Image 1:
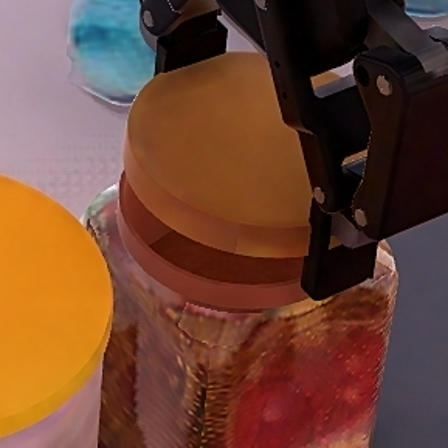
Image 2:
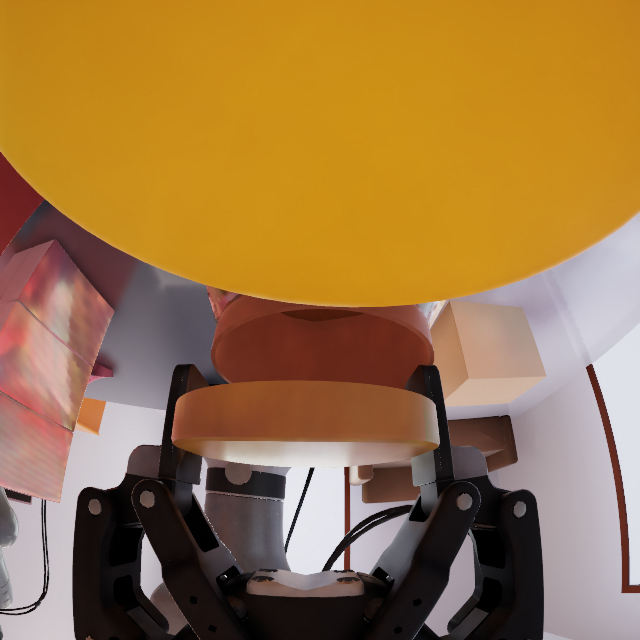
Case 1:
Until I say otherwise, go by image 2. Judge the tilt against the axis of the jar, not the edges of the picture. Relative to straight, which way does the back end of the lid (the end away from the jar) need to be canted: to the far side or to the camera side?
Camera side
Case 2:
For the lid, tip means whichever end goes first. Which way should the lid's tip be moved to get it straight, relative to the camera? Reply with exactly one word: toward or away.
away
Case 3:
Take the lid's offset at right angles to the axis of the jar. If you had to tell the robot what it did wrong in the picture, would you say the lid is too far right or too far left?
I'd say it's too far left.
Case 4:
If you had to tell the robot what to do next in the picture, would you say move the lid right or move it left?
I'd say move it right.
